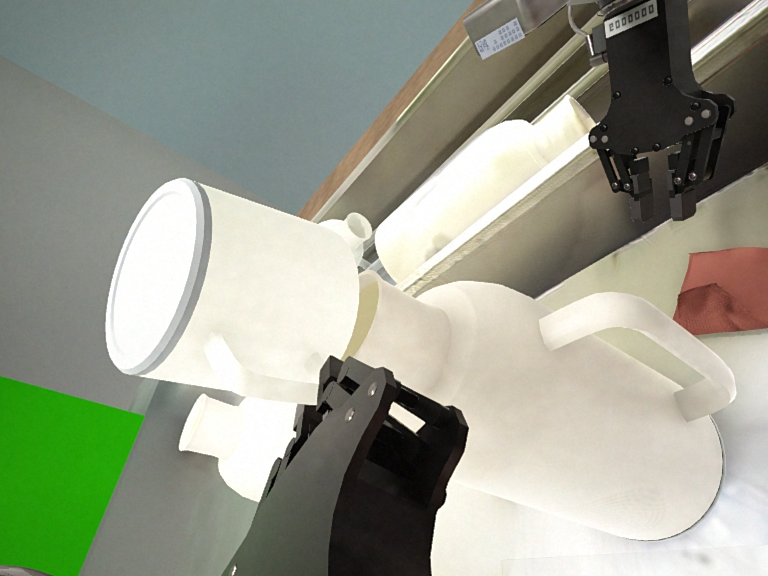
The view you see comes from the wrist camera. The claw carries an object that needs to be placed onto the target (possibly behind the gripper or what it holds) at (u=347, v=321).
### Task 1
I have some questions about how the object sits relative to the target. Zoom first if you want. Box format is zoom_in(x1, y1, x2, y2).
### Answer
zoom_in(70, 120, 440, 490)
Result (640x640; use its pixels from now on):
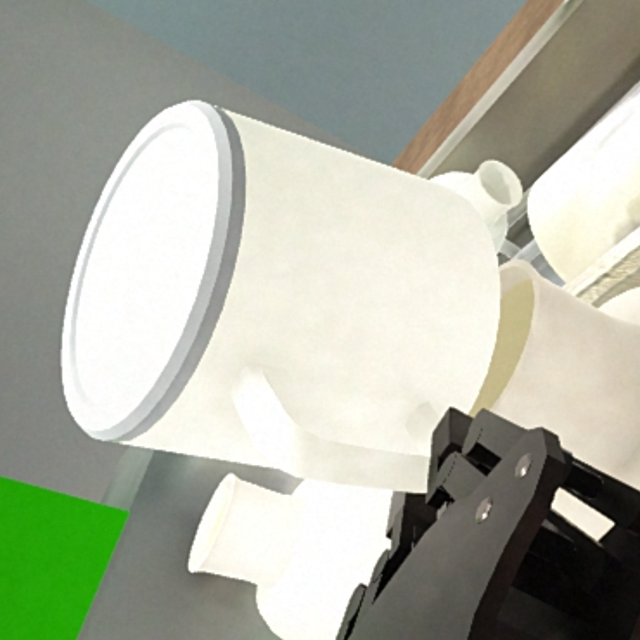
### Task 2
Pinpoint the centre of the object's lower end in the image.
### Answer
(390, 327)
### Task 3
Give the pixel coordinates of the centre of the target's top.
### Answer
(480, 347)
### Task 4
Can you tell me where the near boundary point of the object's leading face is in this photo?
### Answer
(489, 364)
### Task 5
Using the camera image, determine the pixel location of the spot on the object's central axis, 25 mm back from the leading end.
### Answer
(319, 309)
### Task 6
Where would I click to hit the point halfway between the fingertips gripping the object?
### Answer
(453, 453)
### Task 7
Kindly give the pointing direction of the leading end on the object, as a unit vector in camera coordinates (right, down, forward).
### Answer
[0.65, 0.24, 0.72]
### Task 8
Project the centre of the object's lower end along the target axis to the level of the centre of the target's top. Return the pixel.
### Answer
(470, 362)
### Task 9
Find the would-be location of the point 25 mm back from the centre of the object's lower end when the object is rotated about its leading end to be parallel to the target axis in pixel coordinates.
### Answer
(313, 293)
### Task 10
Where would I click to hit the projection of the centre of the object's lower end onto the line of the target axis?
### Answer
(401, 311)
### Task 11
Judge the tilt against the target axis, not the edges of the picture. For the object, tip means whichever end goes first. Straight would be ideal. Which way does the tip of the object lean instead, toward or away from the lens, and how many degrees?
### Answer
Away from the lens, 20°
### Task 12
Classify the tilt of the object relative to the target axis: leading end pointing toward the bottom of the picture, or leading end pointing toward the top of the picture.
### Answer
up
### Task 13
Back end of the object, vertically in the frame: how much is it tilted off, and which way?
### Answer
8°, down
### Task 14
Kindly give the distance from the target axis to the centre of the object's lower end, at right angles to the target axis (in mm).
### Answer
6
